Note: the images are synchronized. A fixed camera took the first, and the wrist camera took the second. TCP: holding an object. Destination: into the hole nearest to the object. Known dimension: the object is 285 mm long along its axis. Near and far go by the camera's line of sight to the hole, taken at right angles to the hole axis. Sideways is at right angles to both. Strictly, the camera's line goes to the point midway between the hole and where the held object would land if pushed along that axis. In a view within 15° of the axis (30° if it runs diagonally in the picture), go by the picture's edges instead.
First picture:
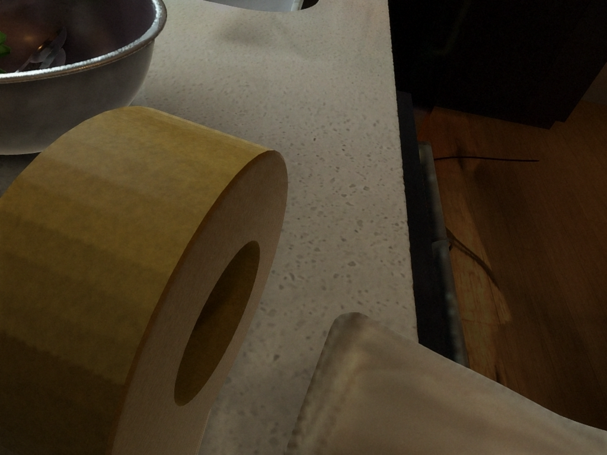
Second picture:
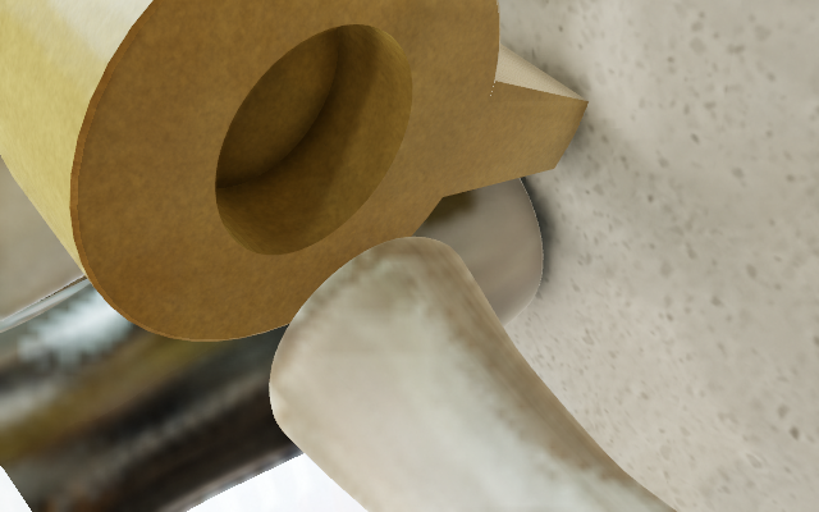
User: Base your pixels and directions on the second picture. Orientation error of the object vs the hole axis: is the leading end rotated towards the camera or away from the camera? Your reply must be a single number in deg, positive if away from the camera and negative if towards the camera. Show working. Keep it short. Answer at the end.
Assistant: Leading end at [354, 326]
30 mm back along its center line: [462, 440]
If it were straight, that would be at [462, 439]
The difference has a component of 0.2 px away from the camera
At about 2.0 px/mm, that's 0.2 / 2.0 = 0.1 mm
Its back end leans asin(0.1 / 30) = 0° that way
So: 0
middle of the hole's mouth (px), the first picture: [223, 319]
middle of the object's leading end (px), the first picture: [303, 399]
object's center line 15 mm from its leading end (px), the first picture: [368, 426]
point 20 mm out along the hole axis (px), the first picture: [290, 346]
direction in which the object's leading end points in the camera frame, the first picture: [-0.93, -0.34, 0.13]
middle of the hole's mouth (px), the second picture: [320, 148]
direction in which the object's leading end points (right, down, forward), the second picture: [-0.64, -0.59, 0.50]
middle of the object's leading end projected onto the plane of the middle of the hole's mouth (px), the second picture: [271, 240]
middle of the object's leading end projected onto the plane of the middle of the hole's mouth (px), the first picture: [189, 351]
